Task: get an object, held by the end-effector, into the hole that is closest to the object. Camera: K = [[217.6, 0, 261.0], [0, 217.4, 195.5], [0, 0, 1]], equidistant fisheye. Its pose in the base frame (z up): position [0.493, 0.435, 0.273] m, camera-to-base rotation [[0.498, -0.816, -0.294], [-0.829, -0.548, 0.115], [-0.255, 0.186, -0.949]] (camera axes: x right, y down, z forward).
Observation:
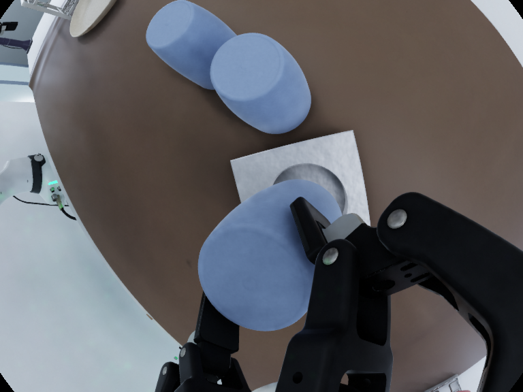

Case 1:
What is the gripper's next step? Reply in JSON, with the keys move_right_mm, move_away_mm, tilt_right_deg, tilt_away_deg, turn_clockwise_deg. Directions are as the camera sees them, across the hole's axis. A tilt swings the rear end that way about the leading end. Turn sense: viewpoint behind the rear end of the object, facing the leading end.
{"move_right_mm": 2.8, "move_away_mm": -11.4, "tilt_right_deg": 6, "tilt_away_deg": 3, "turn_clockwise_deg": 0}

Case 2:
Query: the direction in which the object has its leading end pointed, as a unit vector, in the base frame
[-0.01, -0.11, -0.99]

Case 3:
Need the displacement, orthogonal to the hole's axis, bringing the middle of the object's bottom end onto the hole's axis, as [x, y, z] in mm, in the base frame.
[11.7, 0.9, 0.0]

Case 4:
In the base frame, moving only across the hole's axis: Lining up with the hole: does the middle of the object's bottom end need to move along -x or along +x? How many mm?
+x, 12 mm

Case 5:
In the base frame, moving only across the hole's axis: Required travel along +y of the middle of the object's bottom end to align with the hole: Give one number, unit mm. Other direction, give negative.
1

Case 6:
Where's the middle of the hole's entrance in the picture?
(306, 205)

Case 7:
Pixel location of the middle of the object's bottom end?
(297, 224)

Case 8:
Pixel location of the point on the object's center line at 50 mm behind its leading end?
(282, 243)

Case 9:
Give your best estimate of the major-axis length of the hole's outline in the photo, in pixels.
83 px

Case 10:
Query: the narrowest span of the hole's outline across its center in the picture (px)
81 px

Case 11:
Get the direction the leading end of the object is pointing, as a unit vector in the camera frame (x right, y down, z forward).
[0.34, -0.11, 0.93]

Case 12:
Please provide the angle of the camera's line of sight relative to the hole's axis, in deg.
14°

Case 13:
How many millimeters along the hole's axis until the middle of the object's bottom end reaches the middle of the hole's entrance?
Unclear from nearly end-on: about 16 to 38 mm. A side view would settle it.

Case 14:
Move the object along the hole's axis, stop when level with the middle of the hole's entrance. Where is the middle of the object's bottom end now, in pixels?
(300, 215)
